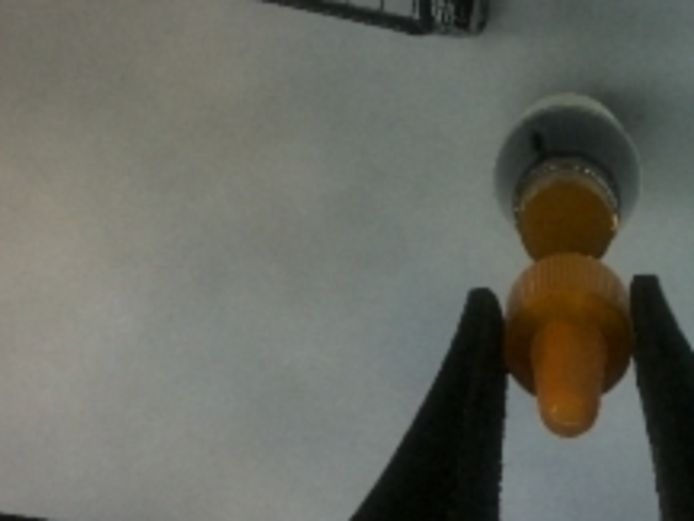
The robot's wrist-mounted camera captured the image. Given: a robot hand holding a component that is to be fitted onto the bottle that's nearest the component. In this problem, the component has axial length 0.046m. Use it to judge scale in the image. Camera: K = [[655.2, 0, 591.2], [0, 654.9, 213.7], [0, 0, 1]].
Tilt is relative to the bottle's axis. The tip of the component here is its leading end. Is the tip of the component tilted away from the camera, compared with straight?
No
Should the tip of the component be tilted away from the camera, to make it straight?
Yes
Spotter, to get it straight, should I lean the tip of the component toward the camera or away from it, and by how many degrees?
Away from the camera, 5°
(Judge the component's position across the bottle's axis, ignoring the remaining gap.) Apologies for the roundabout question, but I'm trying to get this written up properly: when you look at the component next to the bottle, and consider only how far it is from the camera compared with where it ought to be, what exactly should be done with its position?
Move it closer to the camera
